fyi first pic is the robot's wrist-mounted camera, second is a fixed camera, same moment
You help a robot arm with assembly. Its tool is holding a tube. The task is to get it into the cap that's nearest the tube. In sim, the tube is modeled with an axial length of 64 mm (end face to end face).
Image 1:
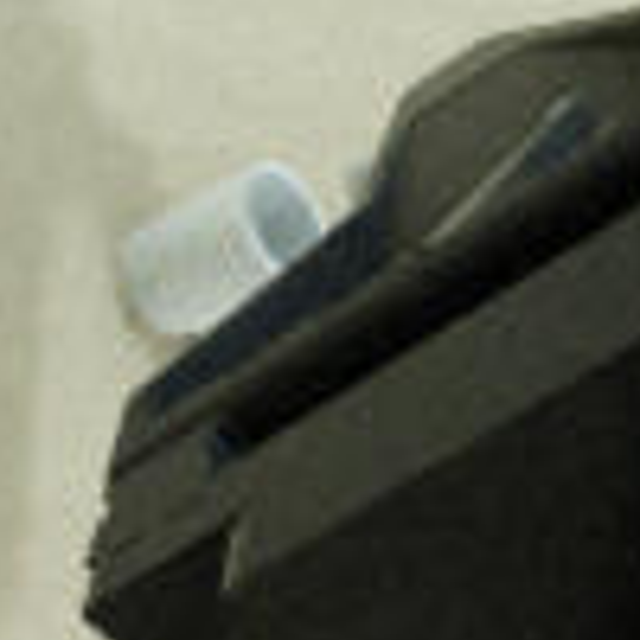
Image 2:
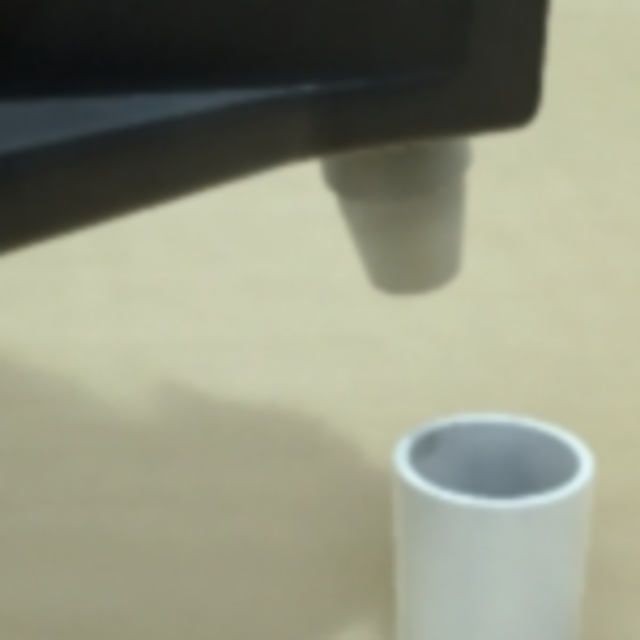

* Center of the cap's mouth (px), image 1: (286, 224)
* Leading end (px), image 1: (365, 188)
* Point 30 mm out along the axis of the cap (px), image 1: (502, 126)
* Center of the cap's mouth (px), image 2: (494, 458)
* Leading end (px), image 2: (415, 275)
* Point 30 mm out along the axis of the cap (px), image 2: (513, 72)
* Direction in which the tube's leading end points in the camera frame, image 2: [0.13, 0.89, 0.44]
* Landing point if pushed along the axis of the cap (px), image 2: (408, 471)
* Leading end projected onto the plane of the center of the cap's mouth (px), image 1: (254, 238)
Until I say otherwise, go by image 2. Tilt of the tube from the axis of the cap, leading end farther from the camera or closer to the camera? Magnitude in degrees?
Farther, 11 deg
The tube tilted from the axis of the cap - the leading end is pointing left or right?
Right
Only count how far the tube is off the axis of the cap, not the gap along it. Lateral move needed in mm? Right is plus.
6 mm
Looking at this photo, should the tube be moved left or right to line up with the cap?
It should be moved right.
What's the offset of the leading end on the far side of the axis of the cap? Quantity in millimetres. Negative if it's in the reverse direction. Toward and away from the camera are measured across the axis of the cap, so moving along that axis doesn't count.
-3
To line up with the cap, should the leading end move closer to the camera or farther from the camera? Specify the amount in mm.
Farther, 3 mm
